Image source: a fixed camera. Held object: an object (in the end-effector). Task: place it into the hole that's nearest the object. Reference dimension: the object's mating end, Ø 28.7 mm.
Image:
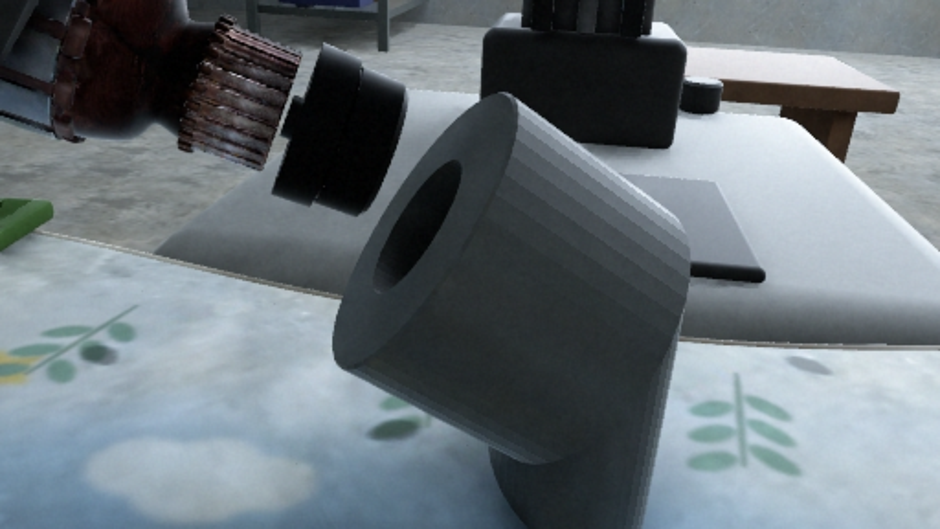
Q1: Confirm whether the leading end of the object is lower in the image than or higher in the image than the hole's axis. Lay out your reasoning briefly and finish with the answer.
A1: Leading end at (384, 152), hole at (415, 225)
Gap along the axis ≈ 12.4 mm
Pushed straight in, it lands at (438, 187)
Its miss has a component of 43.8 px up in the image
Scale that way ≈ 5.19 px/mm
Offset = 43.8 / 5.19 = 8.4 mm
Answer: higher
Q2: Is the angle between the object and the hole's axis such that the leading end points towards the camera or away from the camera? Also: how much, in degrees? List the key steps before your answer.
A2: If it were straight, the object would be seen about 80° from end-on
It's seen about 82° from end-on
Its rear end leans 82 - 80 = 2° away from the camera, so its leading end points towards the camera
Answer: towards, 2°
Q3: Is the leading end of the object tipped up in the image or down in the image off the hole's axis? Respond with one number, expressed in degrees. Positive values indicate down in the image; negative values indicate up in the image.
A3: -12
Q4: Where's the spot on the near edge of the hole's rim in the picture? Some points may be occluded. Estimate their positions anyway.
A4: (433, 239)
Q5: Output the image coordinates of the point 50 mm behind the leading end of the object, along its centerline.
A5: (105, 46)
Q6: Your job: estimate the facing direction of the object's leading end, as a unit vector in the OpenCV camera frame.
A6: [0.90, 0.32, 0.29]
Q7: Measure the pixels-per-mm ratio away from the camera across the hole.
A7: 1.4
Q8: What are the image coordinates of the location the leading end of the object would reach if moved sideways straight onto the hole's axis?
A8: (361, 191)
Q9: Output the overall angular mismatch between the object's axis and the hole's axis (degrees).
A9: 12°
